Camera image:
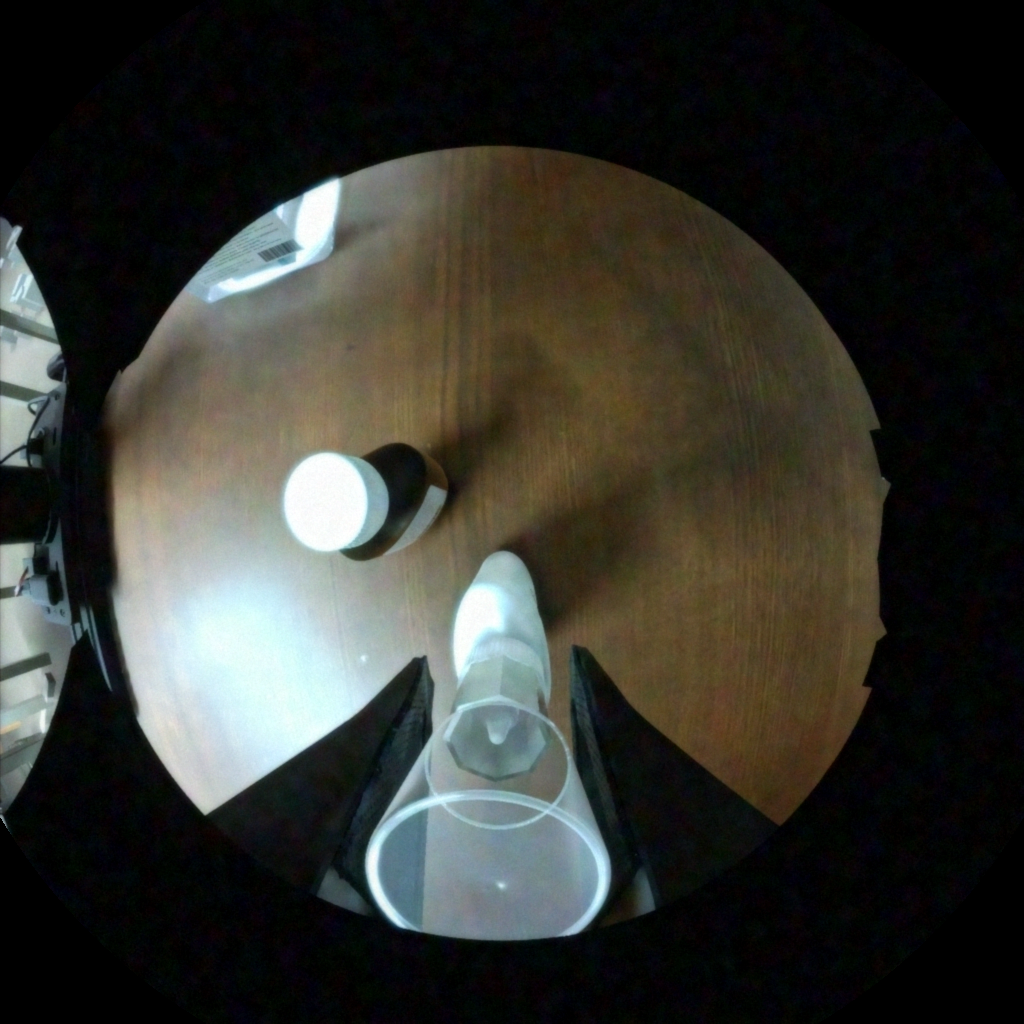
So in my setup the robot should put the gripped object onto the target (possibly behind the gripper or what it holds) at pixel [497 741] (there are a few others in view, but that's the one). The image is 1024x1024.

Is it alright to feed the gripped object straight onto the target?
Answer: No. Tilt the gripped object's rear end 14° farther from the camera, pivoting on its leading end. Then slide it straight on.

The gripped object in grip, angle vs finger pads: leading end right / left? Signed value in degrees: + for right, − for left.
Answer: 1
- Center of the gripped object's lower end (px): [497, 768]
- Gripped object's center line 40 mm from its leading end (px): [486, 882]
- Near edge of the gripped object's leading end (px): [502, 700]
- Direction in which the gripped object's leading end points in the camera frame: [0.00, 0.22, 0.98]
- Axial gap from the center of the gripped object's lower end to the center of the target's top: 11.6 mm
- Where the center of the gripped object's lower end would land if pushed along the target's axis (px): [499, 740]
